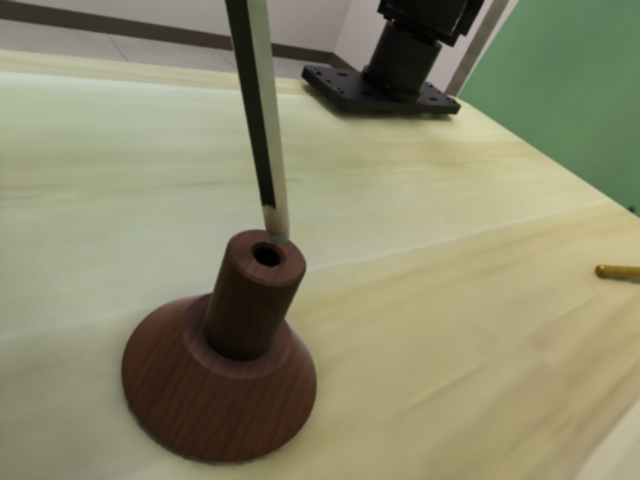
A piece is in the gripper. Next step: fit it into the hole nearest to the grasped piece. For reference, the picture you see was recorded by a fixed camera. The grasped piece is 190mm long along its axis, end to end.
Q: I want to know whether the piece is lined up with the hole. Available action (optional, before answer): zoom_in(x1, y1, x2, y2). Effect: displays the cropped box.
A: zoom_in(230, 160, 360, 290)
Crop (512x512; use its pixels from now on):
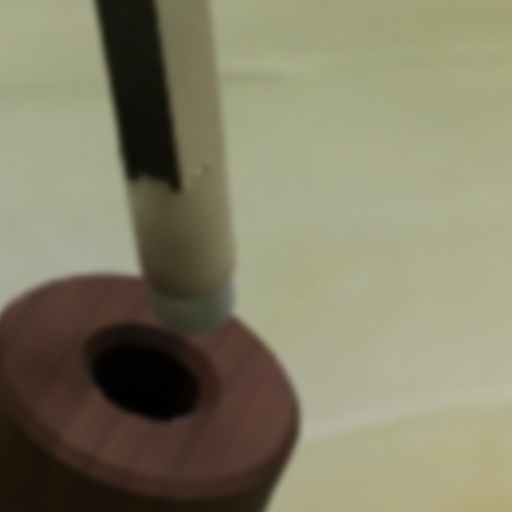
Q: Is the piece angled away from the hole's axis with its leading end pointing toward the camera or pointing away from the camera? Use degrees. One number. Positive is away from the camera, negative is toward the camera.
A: 23
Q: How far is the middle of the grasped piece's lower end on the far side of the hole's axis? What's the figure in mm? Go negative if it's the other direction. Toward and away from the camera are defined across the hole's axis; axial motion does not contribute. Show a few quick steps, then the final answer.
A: Leading end at (195, 307), hole at (150, 371)
Gap along the axis ≈ 5.6 mm
Pushed straight in, it lands at (174, 359)
Its miss has a component of 19.5 px away from the camera
Scale that way ≈ 7.77 px/mm
Offset = 19.5 / 7.77 = 2.5 mm
Answer: 2.5
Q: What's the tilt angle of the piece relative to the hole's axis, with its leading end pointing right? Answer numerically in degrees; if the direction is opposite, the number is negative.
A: 16
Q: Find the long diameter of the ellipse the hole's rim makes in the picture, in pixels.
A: 129 px
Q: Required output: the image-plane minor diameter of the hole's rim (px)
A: 80 px
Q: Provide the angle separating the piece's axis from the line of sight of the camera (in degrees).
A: 34 degrees
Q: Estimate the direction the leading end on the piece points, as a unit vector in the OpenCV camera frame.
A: [0.01, 0.55, 0.83]
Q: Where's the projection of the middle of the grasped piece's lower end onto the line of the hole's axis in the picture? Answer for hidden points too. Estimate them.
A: (171, 318)
